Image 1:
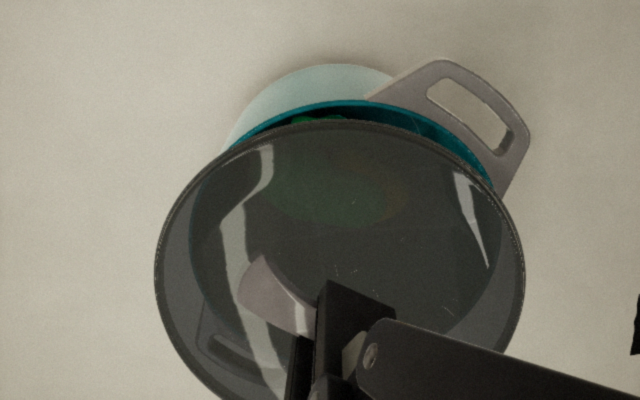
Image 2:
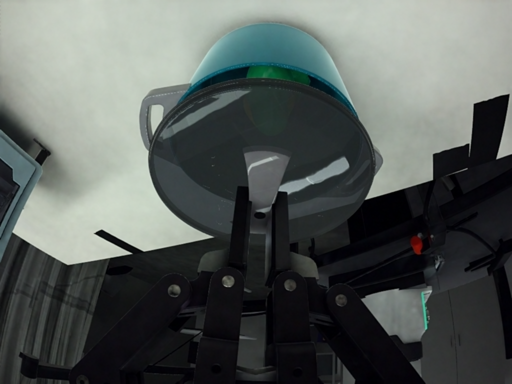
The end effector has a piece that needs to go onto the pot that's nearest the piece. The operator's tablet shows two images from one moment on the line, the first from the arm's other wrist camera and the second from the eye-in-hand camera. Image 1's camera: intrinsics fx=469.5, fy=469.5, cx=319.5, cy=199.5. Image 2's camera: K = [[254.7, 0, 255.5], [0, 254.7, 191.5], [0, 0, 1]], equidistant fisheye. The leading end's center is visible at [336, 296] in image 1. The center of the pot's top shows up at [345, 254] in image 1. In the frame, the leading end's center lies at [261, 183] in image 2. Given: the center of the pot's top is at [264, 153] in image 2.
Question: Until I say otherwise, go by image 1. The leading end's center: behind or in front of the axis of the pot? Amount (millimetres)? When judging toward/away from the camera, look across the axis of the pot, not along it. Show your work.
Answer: Image 1: leading end at [336, 296], pot at [345, 254]
Image 2: leading end at [261, 183], pot at [264, 153]
Let g be the gap along the axis, d the offset away from image 1's camera, and s the offset to the right in image 1
s ≈ -4.3 mm
In image 1 it looks 12.4 mm out along the axis: 0.55 g + 0.84 d + 0.02 s = 12.4
In image 2 it looks -0.5 mm across the axis (right is positive): -0.87 d + 0.49 s = -0.5
Solving: g = 25.5 mm, d = -1.8 mm
So: In front, 1.8 mm

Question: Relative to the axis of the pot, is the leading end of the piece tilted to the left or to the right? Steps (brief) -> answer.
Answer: Leading end at [336, 296]
10 mm back along its center line: [336, 316]
If it were straight, that would be at [338, 317]
The difference has a component of 1.8 px to the left
At about 3.42 px/mm, that's 1.8 / 3.42 = 0.5 mm
Its tail end leans asin(0.5 / 10) = 3° that way, so its leading end points to the right
So: Right

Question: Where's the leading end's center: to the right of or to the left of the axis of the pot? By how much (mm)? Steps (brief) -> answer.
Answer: Leading end at [336, 296], pot at [345, 254]
Gap along the axis ≈ 25.5 mm
Pushed straight on, it lands at [333, 251]
Its miss has a component of 12.1 px to the left
Scale that way ≈ 2.77 px/mm
Offset = 12.1 / 2.77 = 4.4 mm
So: Left, 4.4 mm

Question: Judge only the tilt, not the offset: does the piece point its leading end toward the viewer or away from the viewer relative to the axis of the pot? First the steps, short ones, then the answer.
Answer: If it were straight, the piece would be seen about 38° from end-on
It's seen about 35° from end-on
Its tail end leans 38 - 35 = 3° toward the viewer, so its leading end points away from the viewer
So: Away
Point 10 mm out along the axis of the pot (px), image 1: [347, 270]
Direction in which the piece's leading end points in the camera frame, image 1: [0.04, -0.40, 0.92]
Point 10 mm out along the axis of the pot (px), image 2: [263, 166]
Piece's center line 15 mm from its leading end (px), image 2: [260, 207]
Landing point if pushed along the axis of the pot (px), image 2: [263, 147]
